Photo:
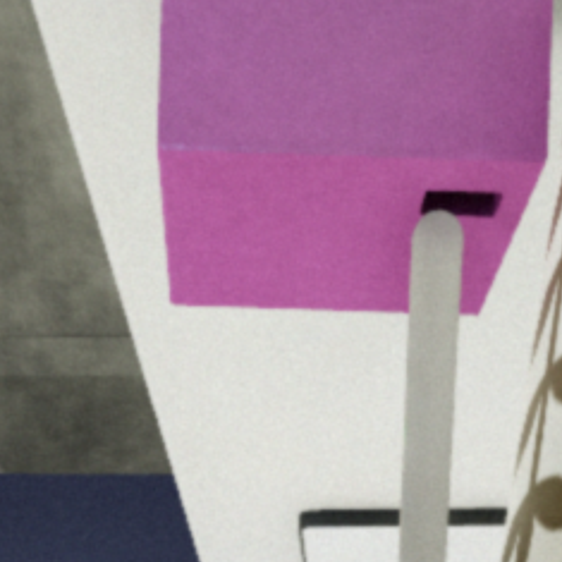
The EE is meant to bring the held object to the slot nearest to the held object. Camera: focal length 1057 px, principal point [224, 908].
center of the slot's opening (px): [460, 203]
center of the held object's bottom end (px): [438, 211]
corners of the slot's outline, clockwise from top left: [426, 190], [504, 192], [494, 217], [419, 214]
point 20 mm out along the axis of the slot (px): [456, 356]
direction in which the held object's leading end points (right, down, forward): [0.01, -0.97, -0.25]
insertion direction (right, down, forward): [0.03, -1.00, -0.01]
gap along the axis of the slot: 1.3 mm
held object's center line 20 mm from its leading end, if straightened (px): [434, 364]
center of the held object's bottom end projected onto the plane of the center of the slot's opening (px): [439, 201]
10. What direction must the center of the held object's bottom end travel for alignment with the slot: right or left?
right
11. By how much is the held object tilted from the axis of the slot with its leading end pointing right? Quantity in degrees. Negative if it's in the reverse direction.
1
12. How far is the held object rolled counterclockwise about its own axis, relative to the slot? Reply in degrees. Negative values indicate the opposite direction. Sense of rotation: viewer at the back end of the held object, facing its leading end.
-2
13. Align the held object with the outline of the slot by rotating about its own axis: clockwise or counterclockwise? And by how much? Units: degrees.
2 deg counterclockwise
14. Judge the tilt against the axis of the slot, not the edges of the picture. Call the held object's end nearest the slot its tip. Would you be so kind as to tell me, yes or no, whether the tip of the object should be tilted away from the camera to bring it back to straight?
Yes
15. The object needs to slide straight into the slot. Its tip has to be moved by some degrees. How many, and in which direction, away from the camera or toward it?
14 degrees, away from the camera.
